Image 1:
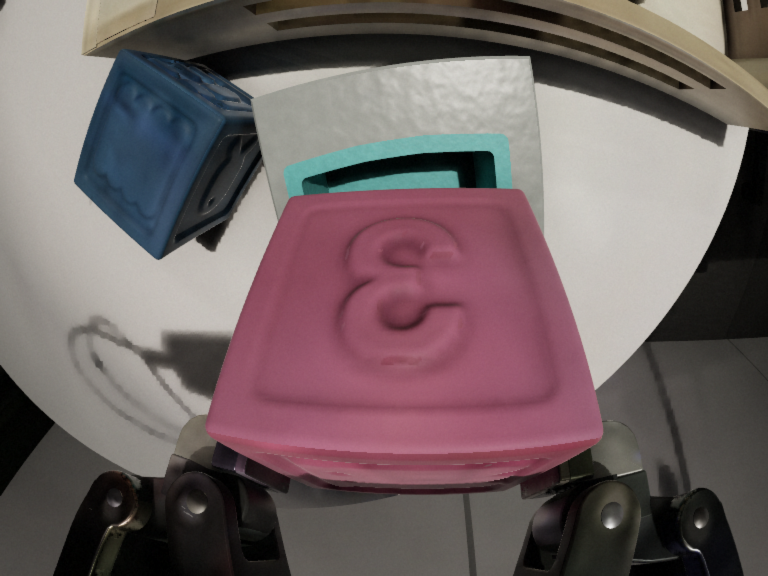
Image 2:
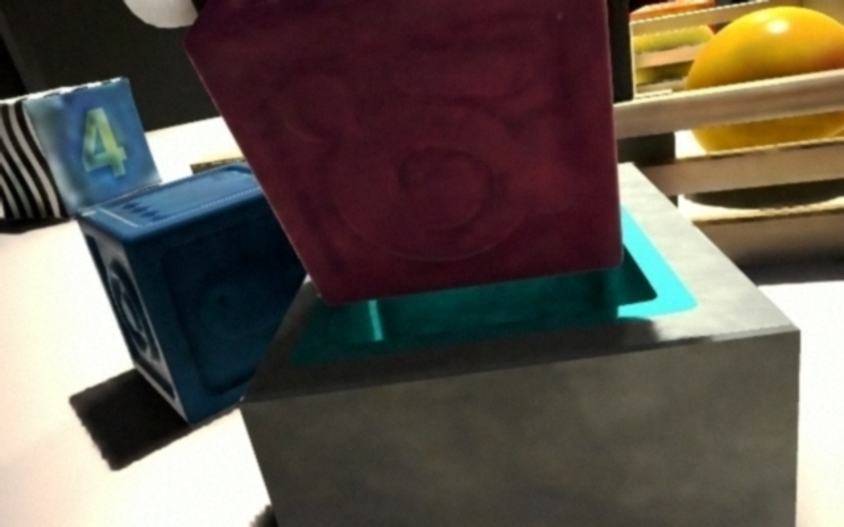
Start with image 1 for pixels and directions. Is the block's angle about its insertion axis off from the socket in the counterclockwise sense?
No.

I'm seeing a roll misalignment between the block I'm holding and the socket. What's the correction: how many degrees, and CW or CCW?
6° CCW

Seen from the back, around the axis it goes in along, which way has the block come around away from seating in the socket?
Clockwise

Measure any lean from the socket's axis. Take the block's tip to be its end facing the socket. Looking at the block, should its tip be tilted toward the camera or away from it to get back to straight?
away

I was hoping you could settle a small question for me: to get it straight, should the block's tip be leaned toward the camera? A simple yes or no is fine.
No

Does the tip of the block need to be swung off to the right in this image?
No.
